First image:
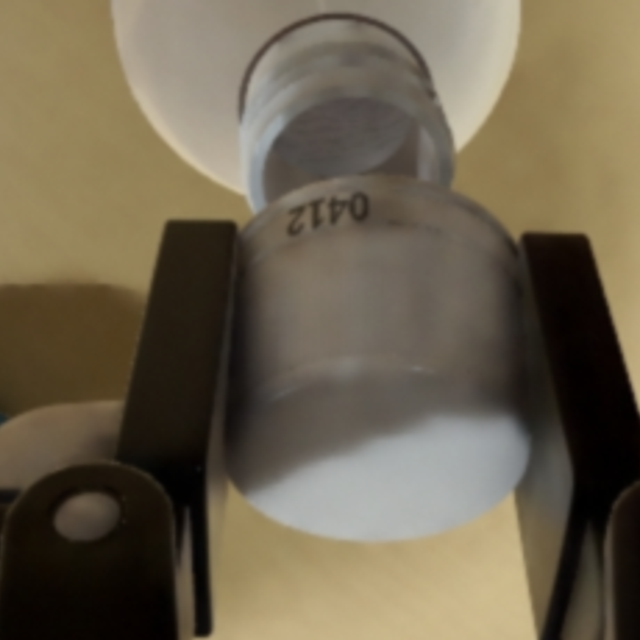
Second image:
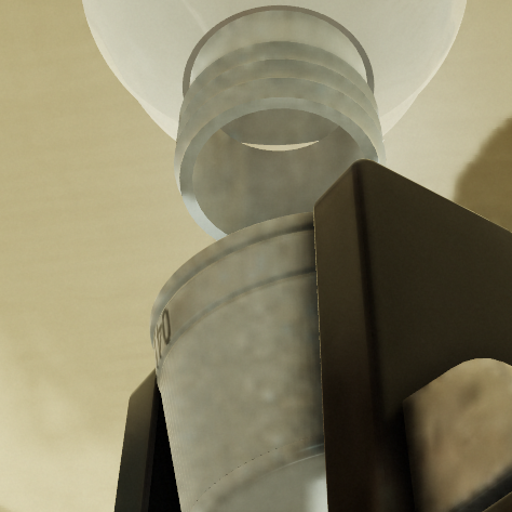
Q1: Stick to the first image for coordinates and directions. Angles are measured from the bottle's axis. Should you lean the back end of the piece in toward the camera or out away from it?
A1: toward
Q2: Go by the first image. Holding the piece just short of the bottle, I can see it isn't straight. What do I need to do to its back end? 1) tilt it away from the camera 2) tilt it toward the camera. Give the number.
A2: 2
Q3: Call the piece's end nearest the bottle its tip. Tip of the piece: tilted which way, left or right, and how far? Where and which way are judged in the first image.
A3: 8° to the right
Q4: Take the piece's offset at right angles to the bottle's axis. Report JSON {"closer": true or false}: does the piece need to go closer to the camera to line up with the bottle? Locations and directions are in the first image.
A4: {"closer": true}
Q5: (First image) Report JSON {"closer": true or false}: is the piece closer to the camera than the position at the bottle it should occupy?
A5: {"closer": false}
